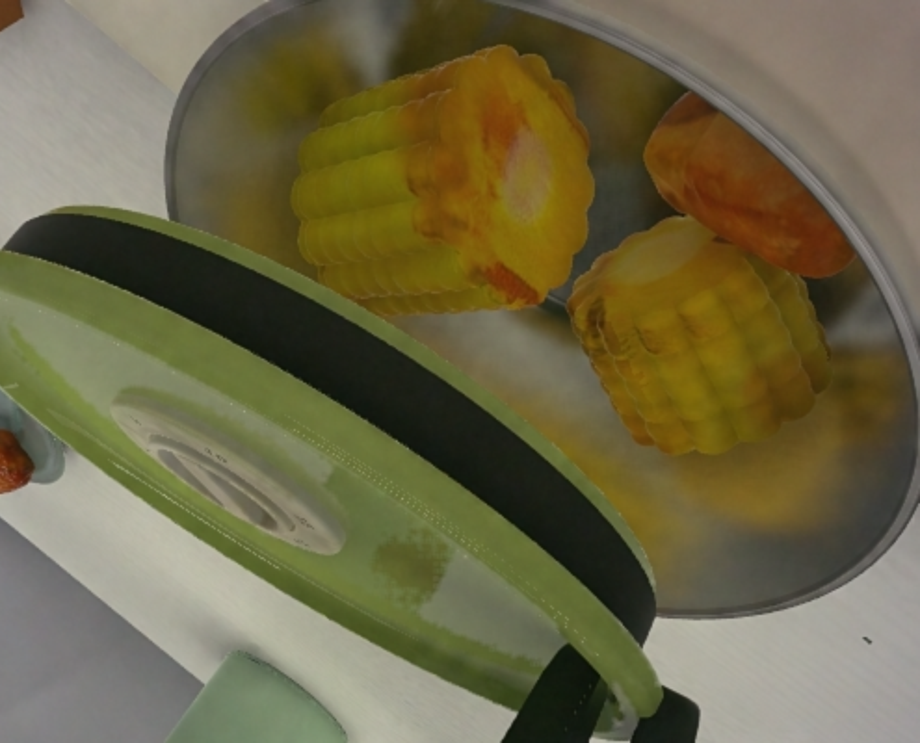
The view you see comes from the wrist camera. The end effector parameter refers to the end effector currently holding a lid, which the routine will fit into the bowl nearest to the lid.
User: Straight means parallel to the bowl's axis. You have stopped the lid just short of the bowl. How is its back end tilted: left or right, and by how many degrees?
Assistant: Right, 7°
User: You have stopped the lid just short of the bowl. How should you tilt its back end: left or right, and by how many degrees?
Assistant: Left, 7°
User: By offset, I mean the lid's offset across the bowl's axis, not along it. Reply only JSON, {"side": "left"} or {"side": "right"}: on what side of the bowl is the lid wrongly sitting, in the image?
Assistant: {"side": "left"}
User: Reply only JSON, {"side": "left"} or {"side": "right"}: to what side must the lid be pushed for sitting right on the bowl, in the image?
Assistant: {"side": "right"}
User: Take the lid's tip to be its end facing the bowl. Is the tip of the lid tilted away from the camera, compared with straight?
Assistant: No
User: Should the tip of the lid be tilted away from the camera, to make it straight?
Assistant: Yes
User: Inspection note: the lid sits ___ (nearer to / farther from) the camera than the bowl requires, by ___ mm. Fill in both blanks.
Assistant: Farther from, 17.8 mm
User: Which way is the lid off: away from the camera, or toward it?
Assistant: away
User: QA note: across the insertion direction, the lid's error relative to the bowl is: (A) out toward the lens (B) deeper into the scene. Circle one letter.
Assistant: B
